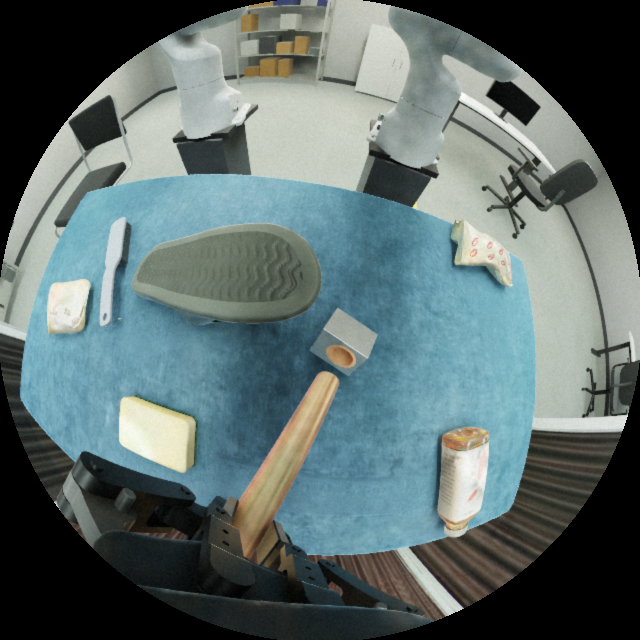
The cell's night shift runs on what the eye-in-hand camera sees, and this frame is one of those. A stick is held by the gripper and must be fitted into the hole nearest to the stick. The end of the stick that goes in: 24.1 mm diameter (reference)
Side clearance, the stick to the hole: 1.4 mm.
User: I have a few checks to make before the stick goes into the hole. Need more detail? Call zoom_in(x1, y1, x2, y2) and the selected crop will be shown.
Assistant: zoom_in(260, 330, 390, 460)
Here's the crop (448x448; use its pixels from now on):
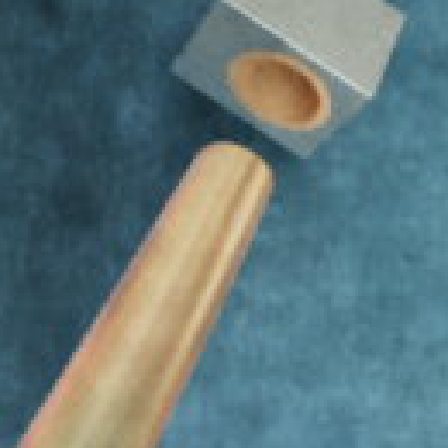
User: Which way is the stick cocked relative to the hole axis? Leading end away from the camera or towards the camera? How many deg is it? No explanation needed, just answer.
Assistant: away, 12°
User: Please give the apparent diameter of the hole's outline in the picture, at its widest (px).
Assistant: 90 px
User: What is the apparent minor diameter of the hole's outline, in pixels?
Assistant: 54 px
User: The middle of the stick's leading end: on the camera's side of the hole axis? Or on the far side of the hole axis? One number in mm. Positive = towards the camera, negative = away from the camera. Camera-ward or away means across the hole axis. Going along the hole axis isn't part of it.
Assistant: -5
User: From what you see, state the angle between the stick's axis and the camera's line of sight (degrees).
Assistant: 48°
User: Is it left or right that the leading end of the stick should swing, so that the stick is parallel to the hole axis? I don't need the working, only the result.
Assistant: right
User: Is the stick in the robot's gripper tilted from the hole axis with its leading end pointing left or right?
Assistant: left
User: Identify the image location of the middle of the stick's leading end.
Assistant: (234, 172)
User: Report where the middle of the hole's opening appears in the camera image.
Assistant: (278, 92)
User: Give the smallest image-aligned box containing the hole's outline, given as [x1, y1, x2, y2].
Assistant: [237, 59, 320, 122]
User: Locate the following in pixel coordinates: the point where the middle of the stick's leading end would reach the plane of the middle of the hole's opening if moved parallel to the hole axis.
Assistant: (274, 100)
